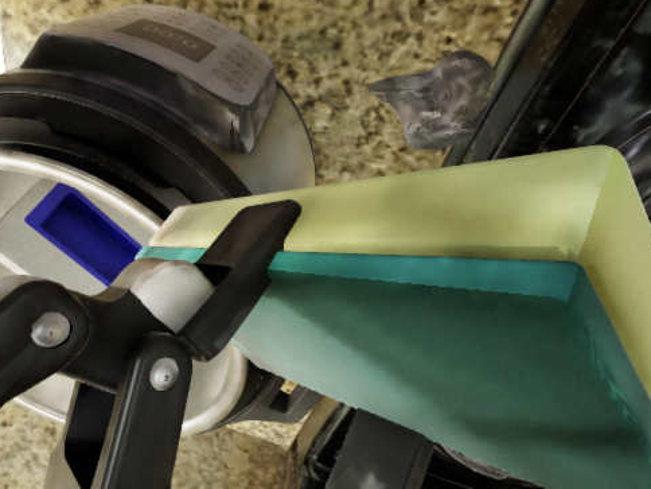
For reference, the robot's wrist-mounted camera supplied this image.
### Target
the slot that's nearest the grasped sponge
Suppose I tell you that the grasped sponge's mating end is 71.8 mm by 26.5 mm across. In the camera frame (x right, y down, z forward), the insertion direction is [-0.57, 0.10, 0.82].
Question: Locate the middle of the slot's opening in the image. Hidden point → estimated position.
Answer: (102, 246)
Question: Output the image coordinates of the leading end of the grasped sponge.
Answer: (219, 290)
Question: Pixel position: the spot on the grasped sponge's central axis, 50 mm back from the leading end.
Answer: (307, 310)
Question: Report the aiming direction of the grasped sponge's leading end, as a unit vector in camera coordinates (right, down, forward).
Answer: [-0.54, 0.02, 0.84]
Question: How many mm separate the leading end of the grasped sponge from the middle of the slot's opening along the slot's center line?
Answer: Hard to tell at this size: roughly 110 to 139 mm. A closer look would help.
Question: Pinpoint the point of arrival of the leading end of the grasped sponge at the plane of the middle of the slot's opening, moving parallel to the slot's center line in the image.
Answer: (111, 282)
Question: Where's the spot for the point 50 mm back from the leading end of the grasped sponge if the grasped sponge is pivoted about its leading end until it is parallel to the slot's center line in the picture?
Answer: (311, 296)
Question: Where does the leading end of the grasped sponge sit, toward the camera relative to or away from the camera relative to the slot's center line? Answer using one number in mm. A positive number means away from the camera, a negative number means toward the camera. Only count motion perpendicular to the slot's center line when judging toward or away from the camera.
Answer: 6.0
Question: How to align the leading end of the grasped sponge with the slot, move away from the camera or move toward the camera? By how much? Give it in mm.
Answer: Toward, 6.0 mm
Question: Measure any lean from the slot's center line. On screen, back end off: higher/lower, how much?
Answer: Lower, 4°
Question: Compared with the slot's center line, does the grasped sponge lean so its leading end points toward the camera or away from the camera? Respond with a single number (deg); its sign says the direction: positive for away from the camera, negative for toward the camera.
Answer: 2
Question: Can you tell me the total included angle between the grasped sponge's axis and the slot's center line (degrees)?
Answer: 5°
